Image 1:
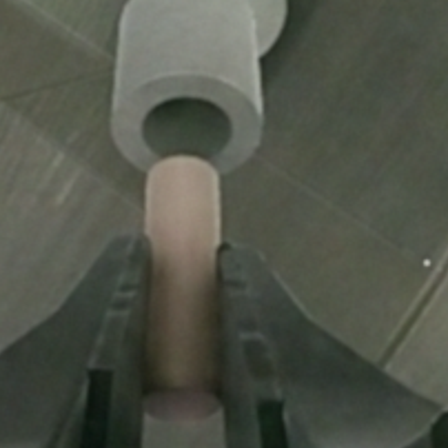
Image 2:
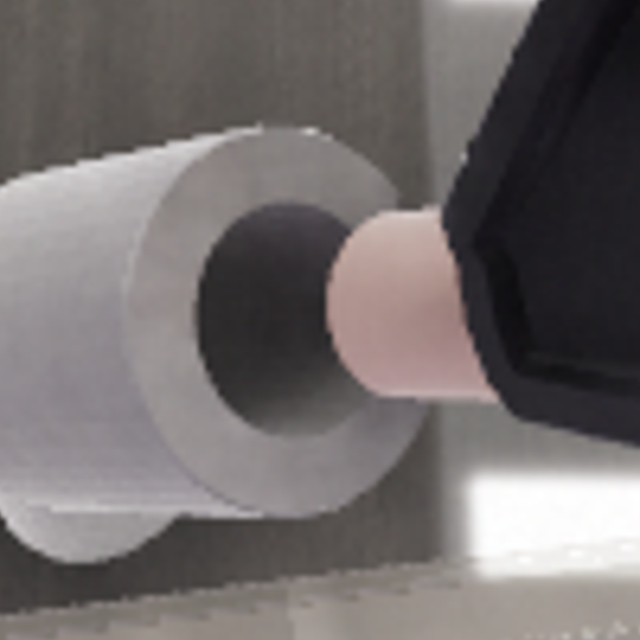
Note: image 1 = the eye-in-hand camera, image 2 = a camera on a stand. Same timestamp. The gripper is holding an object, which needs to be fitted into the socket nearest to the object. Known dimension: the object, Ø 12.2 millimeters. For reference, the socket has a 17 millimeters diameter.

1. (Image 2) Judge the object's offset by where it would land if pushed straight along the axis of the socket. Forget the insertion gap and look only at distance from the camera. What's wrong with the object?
Too close to the camera.
